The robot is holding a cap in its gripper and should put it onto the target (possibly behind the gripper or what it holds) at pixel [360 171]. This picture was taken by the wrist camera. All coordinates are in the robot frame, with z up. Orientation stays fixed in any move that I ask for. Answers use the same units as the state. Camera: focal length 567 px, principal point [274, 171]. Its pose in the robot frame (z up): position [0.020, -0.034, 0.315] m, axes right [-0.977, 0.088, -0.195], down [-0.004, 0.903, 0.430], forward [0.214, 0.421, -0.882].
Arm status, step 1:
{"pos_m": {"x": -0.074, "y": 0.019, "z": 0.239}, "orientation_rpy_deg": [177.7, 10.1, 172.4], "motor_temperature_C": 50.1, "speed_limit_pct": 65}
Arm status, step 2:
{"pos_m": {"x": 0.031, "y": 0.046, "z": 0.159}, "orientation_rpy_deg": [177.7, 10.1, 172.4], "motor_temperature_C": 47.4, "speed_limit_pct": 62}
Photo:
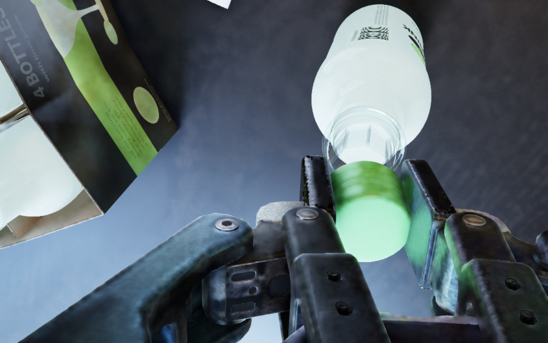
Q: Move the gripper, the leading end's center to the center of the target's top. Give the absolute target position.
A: {"x": 0.031, "y": 0.040, "z": 0.156}

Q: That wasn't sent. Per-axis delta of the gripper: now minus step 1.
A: {"x": 0.105, "y": 0.027, "z": -0.080}
